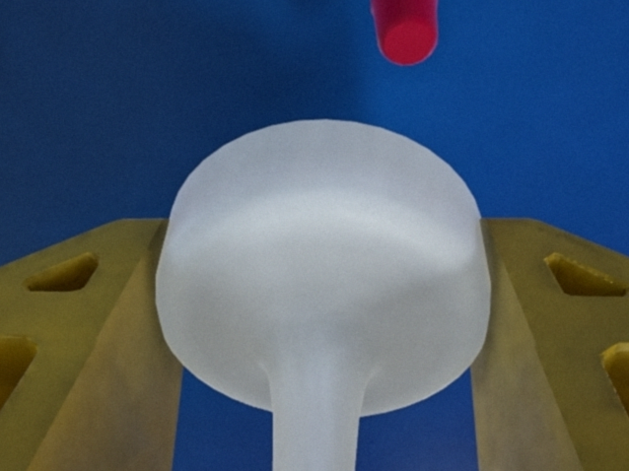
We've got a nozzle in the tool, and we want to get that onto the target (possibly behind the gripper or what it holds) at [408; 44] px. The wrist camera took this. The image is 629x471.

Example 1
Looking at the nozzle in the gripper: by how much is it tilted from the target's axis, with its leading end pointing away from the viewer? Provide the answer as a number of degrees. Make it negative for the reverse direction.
2

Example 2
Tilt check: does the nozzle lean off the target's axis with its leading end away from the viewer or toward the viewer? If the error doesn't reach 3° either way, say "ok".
ok

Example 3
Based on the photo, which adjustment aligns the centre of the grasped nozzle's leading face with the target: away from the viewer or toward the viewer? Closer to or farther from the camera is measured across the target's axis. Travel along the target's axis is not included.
toward
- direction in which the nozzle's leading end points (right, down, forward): [0.08, -0.71, 0.70]
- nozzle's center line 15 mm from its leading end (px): (318, 361)
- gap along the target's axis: 27.6 mm
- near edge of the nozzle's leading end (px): (310, 117)
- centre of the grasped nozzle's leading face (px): (323, 246)
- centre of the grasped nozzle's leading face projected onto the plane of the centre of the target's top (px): (326, 90)

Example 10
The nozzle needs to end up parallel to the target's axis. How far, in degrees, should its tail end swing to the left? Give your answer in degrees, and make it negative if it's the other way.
-1

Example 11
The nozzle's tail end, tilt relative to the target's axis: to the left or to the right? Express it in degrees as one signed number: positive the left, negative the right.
1

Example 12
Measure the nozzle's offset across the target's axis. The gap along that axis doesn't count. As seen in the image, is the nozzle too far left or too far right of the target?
Too far left

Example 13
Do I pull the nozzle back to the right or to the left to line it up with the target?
right
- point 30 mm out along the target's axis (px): (426, 217)
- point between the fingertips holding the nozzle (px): (323, 252)
